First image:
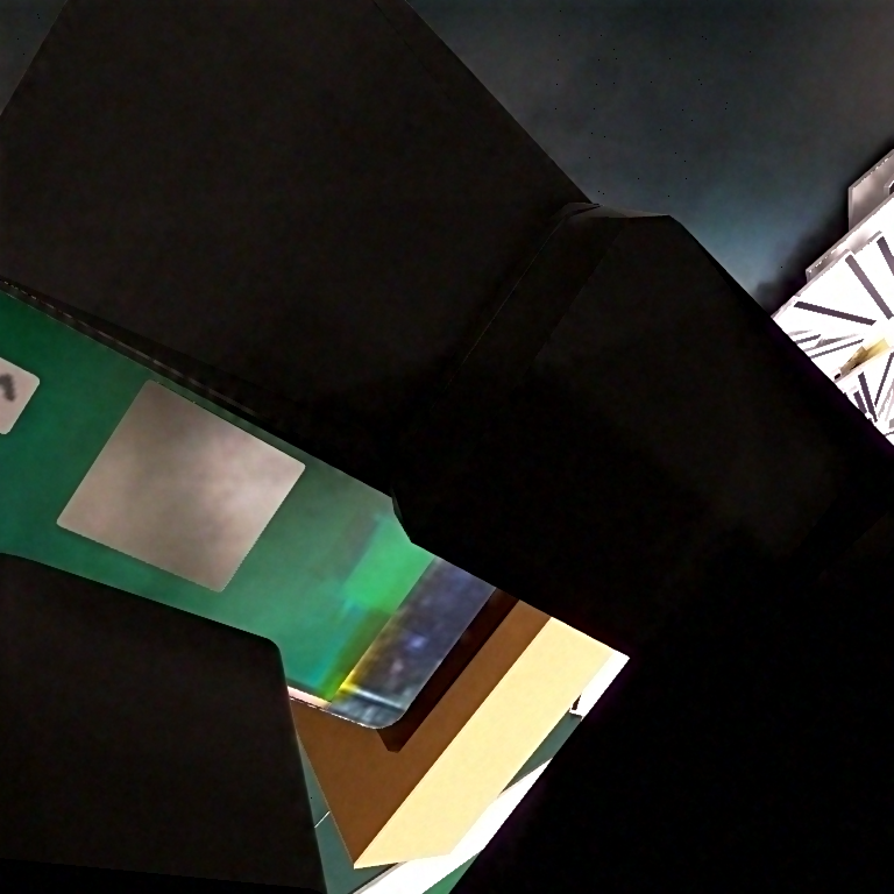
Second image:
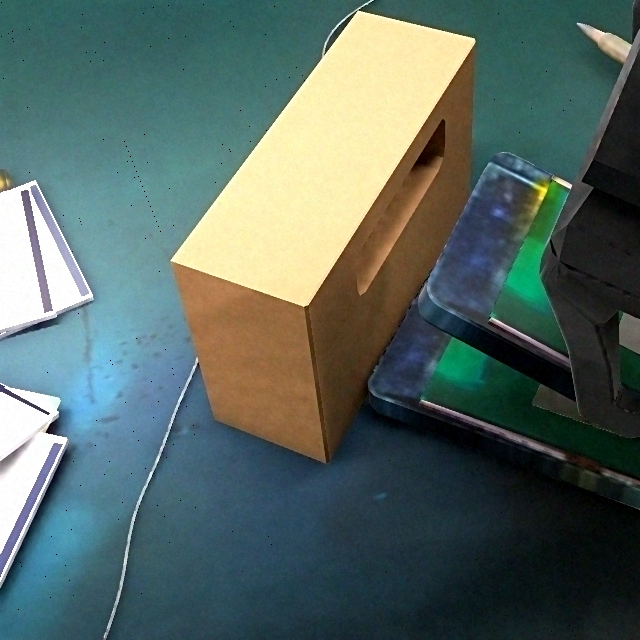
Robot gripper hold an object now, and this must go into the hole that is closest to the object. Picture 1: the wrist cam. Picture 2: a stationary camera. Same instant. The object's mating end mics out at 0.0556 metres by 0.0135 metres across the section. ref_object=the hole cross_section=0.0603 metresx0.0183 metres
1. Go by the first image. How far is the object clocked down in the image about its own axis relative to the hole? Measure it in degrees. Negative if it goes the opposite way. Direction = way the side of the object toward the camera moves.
-0.6
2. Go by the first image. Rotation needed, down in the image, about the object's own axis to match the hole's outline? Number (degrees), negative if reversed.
+0.6
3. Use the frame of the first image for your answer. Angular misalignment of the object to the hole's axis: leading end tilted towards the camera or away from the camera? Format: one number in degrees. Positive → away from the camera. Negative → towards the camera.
-17.9
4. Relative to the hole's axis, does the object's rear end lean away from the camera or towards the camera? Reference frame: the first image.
away
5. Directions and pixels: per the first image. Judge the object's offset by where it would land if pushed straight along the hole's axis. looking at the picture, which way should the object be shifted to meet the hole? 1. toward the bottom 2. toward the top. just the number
1
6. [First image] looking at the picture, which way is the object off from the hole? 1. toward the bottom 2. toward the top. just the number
2
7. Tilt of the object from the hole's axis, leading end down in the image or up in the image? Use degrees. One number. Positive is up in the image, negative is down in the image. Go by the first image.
-7.5
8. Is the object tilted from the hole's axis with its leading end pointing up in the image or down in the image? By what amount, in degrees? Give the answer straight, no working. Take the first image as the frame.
down, 7.5°
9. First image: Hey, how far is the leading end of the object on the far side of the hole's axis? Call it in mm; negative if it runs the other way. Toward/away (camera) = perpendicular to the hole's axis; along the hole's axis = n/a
-17.6
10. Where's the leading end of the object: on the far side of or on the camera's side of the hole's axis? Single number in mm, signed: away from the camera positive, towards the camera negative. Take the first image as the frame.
-17.6
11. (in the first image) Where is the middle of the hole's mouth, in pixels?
(447, 638)
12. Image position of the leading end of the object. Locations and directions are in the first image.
(459, 615)
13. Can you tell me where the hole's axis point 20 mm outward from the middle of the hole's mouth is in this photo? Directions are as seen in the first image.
(395, 624)
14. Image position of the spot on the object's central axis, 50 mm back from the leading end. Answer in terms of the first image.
(244, 507)
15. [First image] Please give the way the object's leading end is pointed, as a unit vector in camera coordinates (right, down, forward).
[0.76, 0.50, 0.42]
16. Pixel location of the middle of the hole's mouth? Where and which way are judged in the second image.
(403, 205)
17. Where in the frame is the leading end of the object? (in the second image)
(454, 227)
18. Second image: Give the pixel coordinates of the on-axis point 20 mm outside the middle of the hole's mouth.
(470, 225)
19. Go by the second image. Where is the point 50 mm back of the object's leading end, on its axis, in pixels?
(626, 318)
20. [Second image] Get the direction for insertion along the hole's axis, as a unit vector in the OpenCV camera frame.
[-0.89, -0.31, 0.33]
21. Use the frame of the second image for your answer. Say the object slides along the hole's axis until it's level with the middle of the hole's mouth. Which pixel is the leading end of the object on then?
(381, 205)
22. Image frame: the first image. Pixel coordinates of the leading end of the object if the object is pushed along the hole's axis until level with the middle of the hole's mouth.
(510, 632)
